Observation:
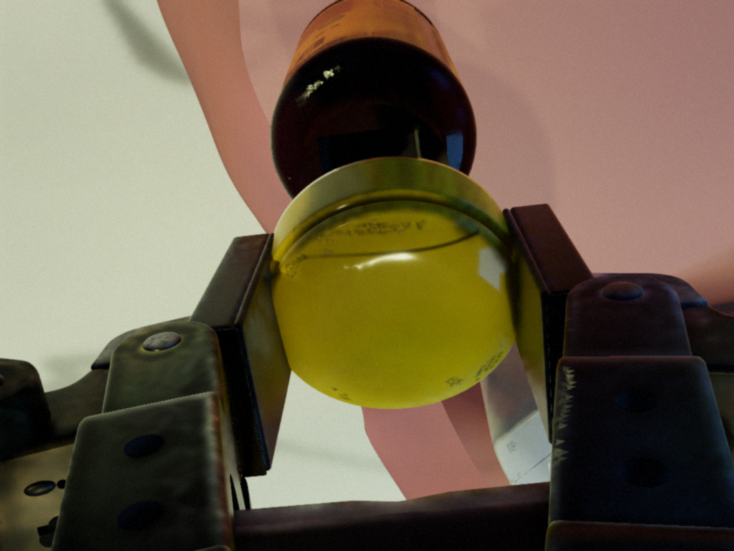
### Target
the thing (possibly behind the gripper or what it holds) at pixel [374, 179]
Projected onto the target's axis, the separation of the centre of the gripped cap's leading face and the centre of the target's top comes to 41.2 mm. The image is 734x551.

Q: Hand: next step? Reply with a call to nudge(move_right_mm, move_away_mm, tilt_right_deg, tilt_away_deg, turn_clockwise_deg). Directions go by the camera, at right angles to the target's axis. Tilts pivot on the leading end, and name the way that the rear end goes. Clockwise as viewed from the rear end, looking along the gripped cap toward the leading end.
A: nudge(-2.2, -0.4, -1, -11, 0)
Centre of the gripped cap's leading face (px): (391, 263)
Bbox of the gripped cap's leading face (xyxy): [269, 155, 512, 355]
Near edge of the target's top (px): (370, 103)
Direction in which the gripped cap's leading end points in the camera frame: [-0.04, -0.59, 0.80]
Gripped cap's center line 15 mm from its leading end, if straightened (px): (394, 306)
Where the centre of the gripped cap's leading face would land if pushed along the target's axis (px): (385, 180)
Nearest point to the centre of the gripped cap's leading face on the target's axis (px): (377, 262)
